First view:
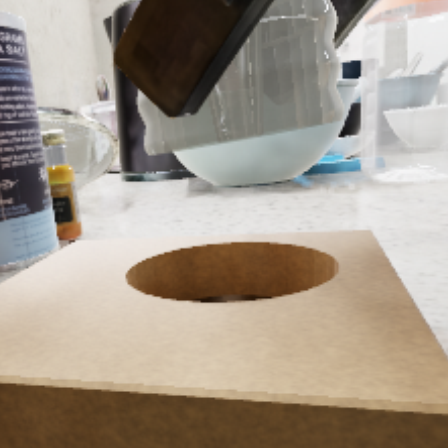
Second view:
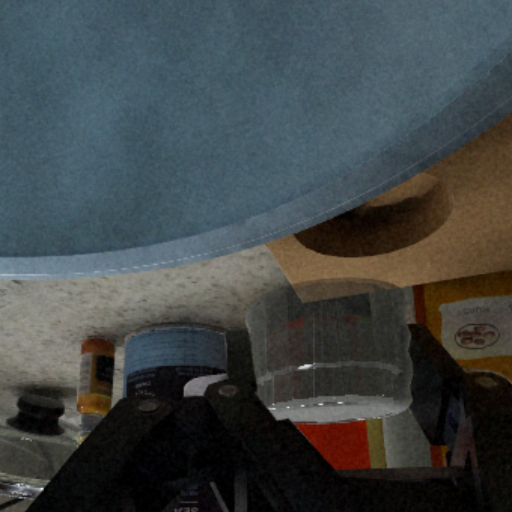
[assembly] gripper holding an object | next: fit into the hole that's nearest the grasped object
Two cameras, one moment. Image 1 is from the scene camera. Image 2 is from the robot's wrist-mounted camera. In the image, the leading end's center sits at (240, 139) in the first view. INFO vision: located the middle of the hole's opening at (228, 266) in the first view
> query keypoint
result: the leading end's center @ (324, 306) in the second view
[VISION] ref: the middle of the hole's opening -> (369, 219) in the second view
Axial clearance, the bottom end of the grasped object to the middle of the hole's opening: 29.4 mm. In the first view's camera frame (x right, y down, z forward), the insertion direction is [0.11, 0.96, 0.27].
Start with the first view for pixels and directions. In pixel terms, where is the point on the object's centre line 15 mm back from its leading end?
(232, 78)
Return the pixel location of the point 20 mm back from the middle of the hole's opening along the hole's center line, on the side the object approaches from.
(223, 184)
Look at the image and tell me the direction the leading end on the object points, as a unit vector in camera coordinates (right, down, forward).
[0.18, 0.96, 0.23]
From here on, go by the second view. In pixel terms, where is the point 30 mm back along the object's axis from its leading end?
(330, 399)
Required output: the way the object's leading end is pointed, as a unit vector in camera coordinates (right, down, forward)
[-0.03, -0.97, 0.23]
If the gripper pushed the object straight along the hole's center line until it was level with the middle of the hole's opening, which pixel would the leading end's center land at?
(318, 225)
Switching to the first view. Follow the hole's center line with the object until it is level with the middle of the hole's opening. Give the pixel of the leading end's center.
(245, 249)
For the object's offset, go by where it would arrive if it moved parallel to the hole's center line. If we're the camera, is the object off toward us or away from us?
away from us
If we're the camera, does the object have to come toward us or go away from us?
toward us
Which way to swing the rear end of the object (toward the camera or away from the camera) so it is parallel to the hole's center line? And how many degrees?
Toward, 2°
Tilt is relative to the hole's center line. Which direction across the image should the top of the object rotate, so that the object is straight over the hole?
Right
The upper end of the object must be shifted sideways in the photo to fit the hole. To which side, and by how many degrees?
Right, 5°
